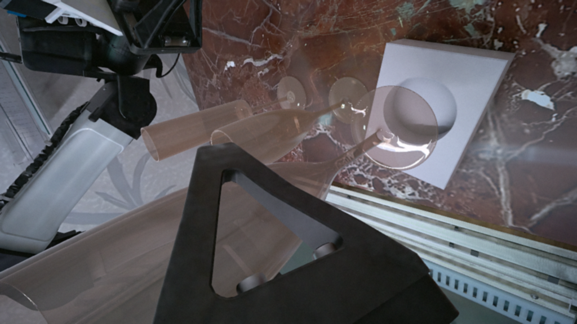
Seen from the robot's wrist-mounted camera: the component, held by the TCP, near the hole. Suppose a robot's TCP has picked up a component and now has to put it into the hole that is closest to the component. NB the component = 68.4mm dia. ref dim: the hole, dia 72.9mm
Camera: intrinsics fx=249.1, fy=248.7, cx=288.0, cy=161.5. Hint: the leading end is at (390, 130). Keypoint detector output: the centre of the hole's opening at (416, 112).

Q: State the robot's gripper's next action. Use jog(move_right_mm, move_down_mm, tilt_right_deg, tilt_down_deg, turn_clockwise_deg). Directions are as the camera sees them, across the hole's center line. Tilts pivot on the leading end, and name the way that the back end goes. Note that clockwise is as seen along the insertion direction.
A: jog(-10.0, 14.2, 1, 1, 0)
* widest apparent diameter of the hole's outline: 73 px
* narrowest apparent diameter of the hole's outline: 68 px
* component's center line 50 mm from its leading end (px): (355, 152)
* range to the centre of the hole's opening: 30.1 cm
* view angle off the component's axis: 31 deg
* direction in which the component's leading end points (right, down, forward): [0.70, -0.38, 0.60]
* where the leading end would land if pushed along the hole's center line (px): (430, 101)
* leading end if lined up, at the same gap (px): (374, 141)
